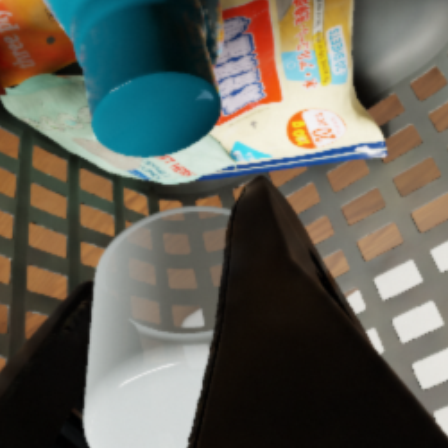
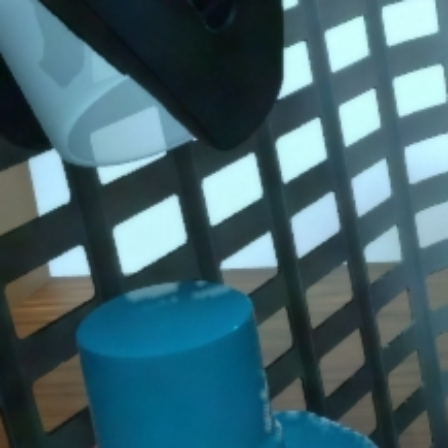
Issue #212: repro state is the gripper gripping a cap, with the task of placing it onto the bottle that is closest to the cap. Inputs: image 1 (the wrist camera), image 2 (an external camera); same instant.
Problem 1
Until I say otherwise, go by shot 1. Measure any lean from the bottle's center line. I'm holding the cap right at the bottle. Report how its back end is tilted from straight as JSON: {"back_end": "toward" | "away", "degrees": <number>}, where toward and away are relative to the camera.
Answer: {"back_end": "toward", "degrees": 17}
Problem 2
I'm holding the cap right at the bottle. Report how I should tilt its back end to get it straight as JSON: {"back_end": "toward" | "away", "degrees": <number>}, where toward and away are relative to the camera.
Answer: {"back_end": "away", "degrees": 17}
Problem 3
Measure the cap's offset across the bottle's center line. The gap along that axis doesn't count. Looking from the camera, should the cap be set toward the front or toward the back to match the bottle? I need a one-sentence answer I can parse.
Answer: It should be set toward the front.
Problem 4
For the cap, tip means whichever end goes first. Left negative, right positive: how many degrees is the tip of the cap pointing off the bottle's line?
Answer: 5°
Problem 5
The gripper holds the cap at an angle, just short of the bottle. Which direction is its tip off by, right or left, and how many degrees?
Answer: Right, 5 degrees
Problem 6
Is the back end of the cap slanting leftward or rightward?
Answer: It slants leftward.
